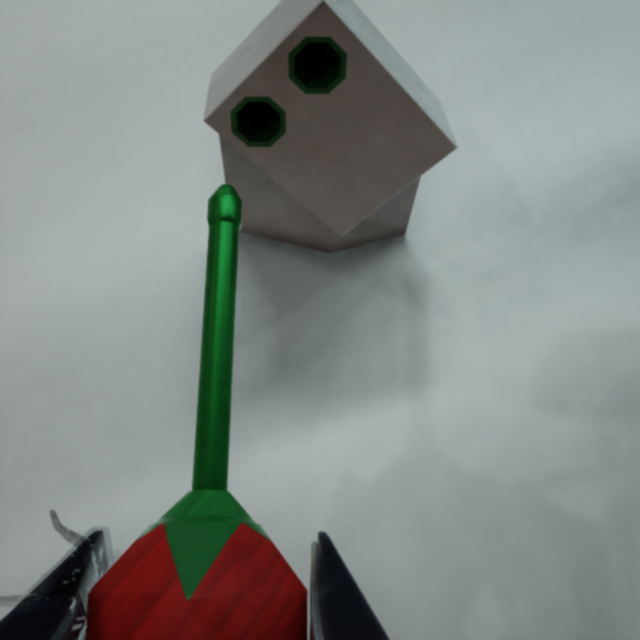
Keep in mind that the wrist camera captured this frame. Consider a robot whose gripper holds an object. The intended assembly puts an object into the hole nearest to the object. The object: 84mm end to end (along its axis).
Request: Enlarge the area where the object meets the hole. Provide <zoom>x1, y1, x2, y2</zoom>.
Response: <zoom>130, 20, 430, 320</zoom>
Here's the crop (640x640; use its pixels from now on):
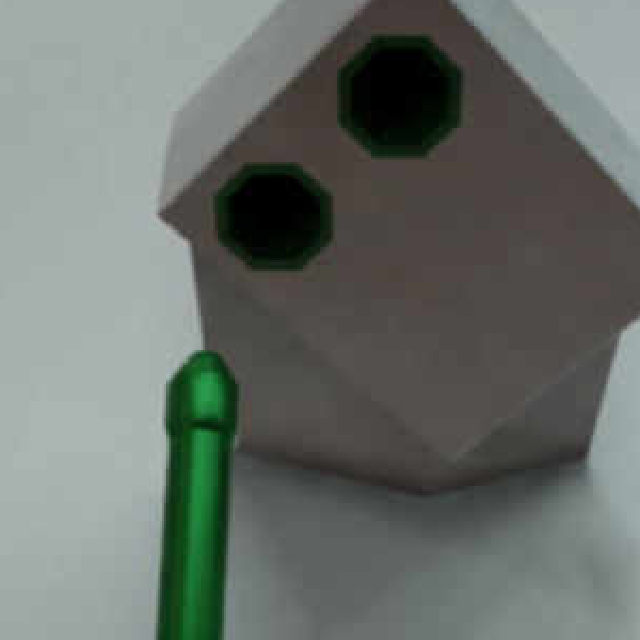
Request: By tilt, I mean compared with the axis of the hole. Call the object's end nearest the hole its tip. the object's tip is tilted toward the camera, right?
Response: yes
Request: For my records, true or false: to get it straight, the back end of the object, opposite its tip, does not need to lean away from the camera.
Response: True
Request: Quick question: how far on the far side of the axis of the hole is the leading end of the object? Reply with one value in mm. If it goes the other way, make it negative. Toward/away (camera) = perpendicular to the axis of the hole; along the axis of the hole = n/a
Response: -0.4
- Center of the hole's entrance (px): (273, 218)
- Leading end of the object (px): (206, 356)
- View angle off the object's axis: 57°
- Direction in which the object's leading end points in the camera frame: [-0.01, -0.93, 0.36]
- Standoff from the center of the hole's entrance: 26.6 mm
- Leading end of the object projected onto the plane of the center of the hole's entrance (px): (221, 208)
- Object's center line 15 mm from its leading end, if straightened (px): (194, 462)
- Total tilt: 24°
